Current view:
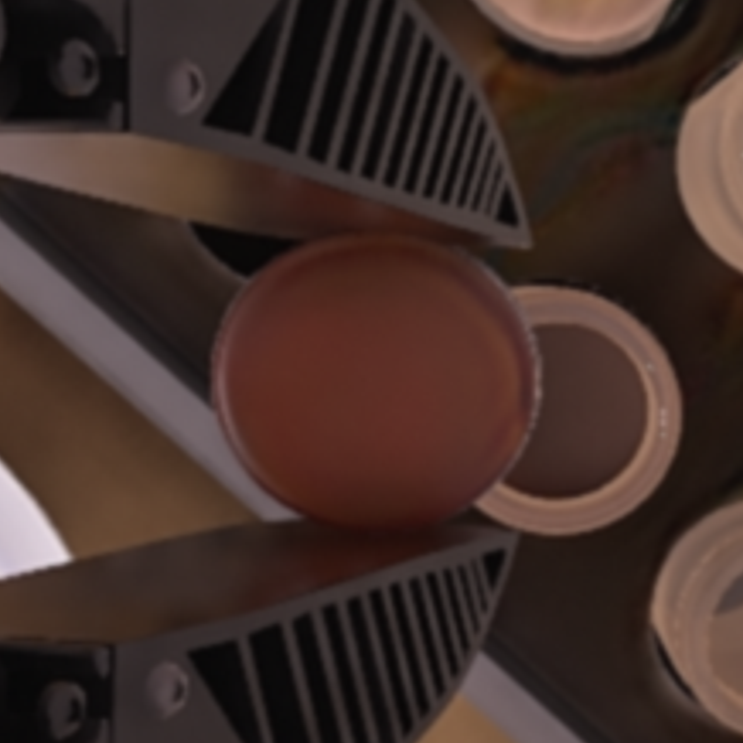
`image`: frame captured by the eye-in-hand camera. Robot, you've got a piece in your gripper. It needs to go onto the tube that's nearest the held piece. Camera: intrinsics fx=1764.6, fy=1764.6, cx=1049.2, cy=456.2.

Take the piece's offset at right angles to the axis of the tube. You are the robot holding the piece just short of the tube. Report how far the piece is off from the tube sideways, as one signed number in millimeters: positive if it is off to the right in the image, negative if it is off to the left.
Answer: -17.6 mm

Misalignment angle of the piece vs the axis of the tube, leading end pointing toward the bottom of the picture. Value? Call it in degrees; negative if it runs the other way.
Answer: 1

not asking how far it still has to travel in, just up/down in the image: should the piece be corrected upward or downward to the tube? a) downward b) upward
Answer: a

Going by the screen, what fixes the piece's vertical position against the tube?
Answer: Bring it lower
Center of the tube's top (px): [561, 418]
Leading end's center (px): [387, 376]
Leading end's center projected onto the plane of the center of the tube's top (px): [390, 374]
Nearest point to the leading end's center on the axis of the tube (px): [563, 422]
